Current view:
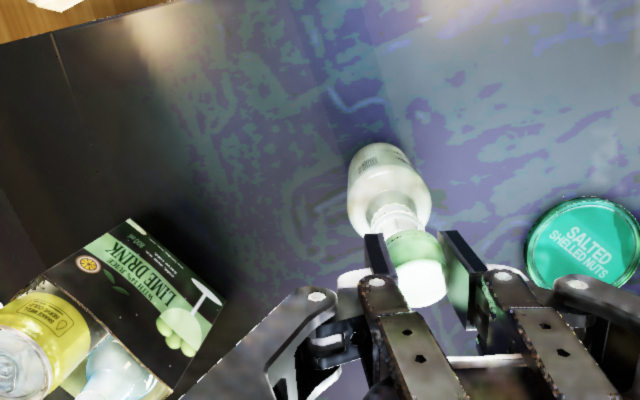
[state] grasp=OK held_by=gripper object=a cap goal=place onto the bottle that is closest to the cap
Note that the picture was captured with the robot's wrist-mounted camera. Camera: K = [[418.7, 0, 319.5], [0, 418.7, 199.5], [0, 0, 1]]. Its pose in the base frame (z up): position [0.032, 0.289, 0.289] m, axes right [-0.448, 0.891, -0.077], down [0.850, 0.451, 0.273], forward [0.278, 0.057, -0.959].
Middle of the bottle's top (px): (401, 251)
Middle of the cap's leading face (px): (409, 254)
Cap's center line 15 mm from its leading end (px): (416, 278)
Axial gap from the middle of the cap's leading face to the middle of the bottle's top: 3.9 mm
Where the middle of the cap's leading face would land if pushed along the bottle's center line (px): (408, 250)
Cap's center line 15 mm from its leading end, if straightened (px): (414, 269)

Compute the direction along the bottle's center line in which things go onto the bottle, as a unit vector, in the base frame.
[0.00, 0.00, -1.00]

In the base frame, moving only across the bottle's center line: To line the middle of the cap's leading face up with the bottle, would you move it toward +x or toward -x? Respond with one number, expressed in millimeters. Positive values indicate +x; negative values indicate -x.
+1.9

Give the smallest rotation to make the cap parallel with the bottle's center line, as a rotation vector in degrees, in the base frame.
[10, -11, 0]

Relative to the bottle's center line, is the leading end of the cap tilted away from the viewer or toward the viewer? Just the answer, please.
Toward

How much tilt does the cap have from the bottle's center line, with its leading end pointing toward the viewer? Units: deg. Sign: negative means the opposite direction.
+14.7
